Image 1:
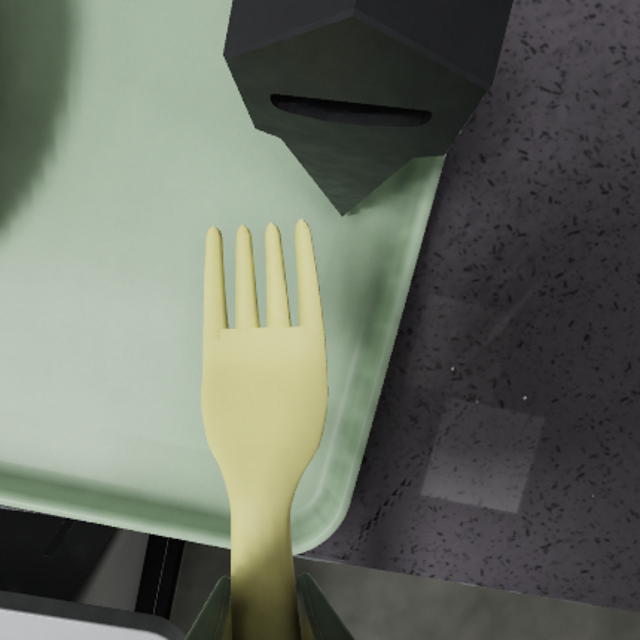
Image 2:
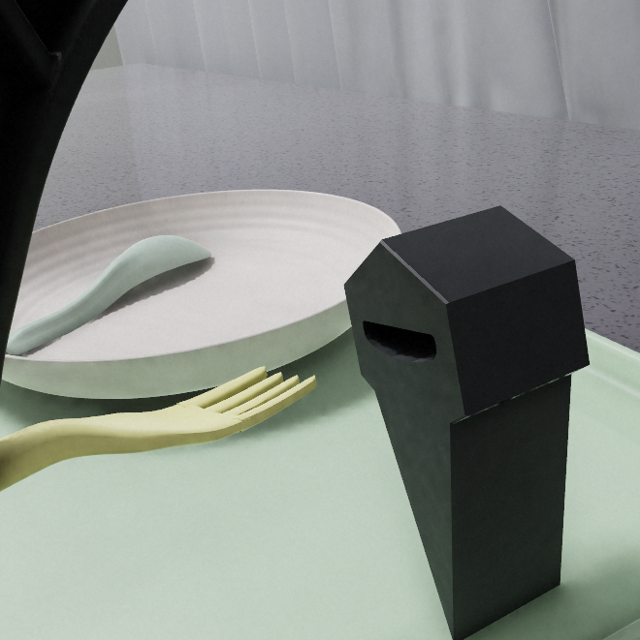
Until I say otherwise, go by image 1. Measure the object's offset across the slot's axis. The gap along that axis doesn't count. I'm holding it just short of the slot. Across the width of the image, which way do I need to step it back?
To the right.

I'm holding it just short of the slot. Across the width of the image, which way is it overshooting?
To the left.

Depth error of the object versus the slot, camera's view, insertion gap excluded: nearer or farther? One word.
farther

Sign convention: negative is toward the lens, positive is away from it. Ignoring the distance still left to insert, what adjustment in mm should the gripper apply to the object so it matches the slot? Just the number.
-6

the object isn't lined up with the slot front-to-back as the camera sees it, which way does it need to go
forward, toward the camera

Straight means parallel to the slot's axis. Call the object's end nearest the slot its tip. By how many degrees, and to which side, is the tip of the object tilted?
14° to the left
